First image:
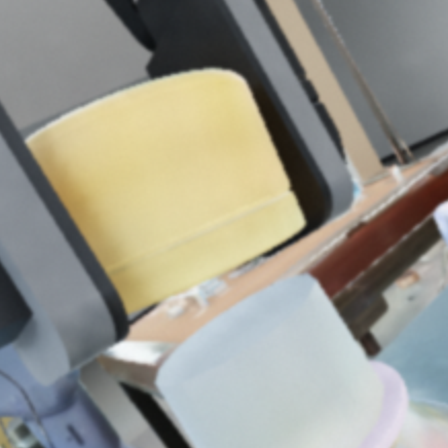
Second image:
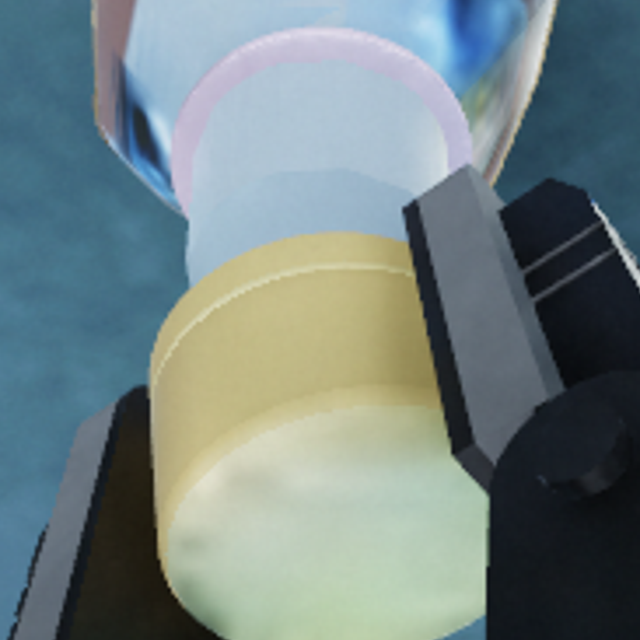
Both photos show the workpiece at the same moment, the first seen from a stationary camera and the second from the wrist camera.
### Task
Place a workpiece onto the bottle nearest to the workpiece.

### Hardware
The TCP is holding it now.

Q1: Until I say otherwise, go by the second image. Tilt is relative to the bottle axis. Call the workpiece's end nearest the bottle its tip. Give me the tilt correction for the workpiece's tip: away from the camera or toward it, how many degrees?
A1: Toward the camera, 1.9°
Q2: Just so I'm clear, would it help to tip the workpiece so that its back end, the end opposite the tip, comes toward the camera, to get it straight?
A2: No
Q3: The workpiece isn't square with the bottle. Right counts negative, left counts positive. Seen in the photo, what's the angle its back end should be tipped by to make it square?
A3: 7.8°
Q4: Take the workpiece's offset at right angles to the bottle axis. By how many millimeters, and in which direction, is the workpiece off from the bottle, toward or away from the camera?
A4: 2.7 mm away from the camera
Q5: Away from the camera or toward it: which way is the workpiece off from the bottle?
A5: away
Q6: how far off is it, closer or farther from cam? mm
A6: farther, 2.7 mm
